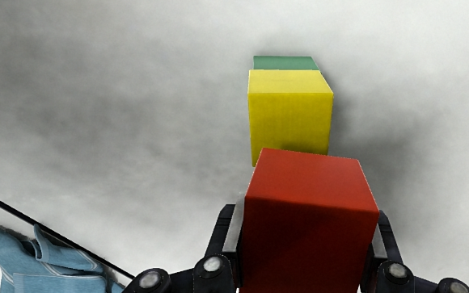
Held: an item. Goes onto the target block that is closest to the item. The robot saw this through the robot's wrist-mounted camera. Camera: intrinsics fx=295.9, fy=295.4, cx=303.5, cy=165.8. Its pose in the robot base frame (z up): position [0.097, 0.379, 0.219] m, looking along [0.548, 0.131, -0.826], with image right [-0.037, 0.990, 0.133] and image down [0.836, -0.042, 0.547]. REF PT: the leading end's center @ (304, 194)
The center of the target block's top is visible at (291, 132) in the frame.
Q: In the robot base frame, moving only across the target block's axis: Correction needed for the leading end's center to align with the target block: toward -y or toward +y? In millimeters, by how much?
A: 3.8 mm -y

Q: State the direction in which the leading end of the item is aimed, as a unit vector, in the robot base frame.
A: [0.15, 0.14, -0.98]

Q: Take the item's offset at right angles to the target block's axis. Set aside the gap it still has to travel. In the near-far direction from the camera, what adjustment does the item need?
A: Move it nearer the camera.

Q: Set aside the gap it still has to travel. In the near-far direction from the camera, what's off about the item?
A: It's too far from the camera.

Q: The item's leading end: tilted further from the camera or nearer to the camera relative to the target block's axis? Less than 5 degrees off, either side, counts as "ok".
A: further

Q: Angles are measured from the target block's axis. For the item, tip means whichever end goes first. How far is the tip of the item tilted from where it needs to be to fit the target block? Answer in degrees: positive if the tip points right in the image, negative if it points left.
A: +6°

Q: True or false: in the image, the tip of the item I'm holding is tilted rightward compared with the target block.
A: True

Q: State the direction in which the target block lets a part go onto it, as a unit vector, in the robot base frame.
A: [0.00, 0.00, -1.00]

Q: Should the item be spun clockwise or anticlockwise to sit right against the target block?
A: anticlockwise

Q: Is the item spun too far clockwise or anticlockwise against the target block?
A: clockwise

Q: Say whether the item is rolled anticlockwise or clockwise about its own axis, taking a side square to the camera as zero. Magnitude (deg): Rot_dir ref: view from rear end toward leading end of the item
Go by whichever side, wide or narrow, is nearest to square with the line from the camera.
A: 8 degrees clockwise
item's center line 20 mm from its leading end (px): (304, 215)
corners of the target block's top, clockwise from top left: (247, 93), (334, 93), (327, 165), (251, 168)
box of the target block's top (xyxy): [247, 93, 334, 168]
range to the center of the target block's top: 18.2 cm
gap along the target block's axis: 37.6 mm
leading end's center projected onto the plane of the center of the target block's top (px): (296, 158)
